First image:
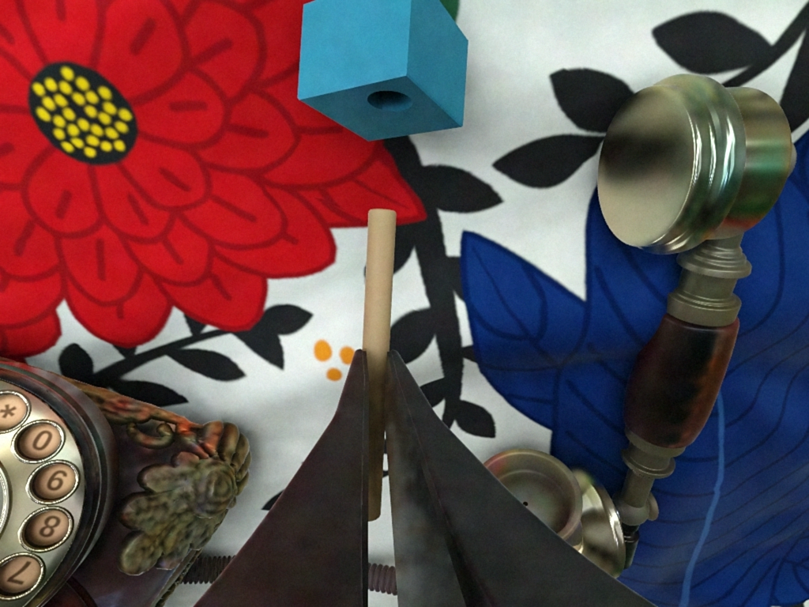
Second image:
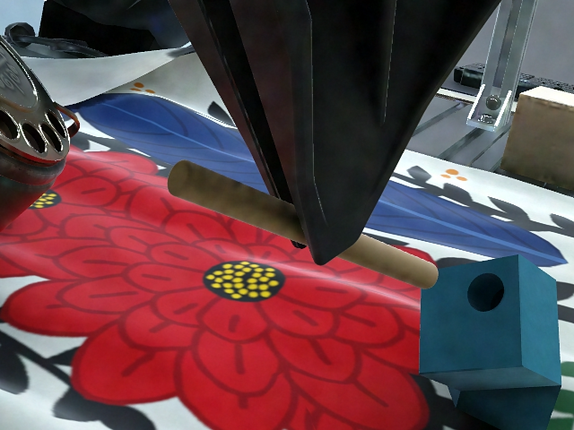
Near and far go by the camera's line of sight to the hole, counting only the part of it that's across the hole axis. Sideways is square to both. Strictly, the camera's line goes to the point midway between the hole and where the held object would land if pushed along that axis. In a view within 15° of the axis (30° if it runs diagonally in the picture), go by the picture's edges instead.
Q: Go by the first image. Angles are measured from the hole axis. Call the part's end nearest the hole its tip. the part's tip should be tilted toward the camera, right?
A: no

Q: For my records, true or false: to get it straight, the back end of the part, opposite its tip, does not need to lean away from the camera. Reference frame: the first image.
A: True

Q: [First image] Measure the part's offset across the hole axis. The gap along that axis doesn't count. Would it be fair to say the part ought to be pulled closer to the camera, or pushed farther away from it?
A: pulled
